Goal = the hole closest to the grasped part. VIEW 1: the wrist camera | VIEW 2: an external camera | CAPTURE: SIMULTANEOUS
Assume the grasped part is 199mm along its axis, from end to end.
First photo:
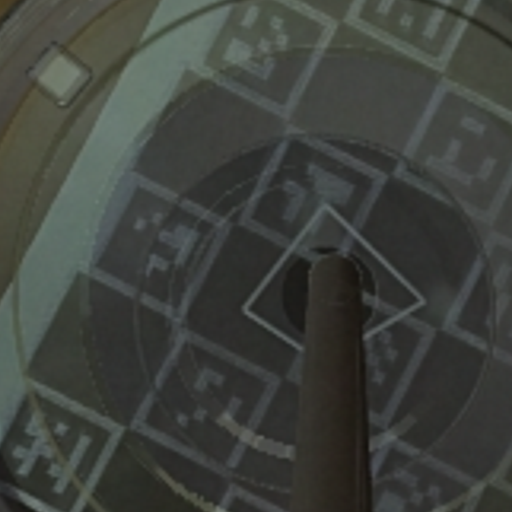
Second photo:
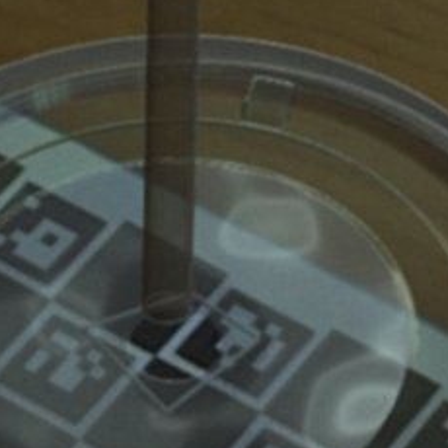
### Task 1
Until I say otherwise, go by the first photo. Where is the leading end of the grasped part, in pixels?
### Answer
(335, 279)

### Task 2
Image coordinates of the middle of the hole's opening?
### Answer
(337, 284)

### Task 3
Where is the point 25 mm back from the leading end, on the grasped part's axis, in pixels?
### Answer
(334, 323)

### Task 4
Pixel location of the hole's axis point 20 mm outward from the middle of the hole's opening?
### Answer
(337, 280)

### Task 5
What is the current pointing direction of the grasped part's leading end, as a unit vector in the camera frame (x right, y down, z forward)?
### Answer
[-0.03, -0.17, 0.99]

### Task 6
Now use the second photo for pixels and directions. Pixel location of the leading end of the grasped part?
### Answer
(166, 309)

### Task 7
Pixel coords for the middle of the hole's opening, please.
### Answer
(165, 347)

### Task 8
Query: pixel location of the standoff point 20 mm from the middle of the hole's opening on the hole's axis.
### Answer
(164, 236)

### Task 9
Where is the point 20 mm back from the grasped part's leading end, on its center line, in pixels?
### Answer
(169, 172)

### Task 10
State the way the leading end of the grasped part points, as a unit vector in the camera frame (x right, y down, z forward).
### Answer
[-0.03, 0.81, 0.59]

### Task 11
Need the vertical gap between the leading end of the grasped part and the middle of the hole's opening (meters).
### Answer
0.0075

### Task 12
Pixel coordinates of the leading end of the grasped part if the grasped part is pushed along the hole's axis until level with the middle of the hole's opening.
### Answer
(167, 350)

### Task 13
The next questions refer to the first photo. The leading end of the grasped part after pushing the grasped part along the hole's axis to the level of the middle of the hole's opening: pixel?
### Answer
(335, 280)

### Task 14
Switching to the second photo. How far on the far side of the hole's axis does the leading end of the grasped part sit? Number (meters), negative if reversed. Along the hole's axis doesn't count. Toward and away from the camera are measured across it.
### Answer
-0.0005

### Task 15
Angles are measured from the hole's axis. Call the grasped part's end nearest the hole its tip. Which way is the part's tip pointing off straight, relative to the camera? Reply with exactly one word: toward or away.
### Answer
toward

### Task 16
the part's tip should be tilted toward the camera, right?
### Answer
no

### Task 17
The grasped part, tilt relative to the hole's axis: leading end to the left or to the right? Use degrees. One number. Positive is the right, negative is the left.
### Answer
-2

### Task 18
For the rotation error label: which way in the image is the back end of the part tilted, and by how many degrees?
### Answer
Right, 2°

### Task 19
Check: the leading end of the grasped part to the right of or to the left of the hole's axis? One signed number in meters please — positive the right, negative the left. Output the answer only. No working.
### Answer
0.0002

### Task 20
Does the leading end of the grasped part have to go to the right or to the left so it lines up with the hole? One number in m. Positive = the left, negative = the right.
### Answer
0.0002
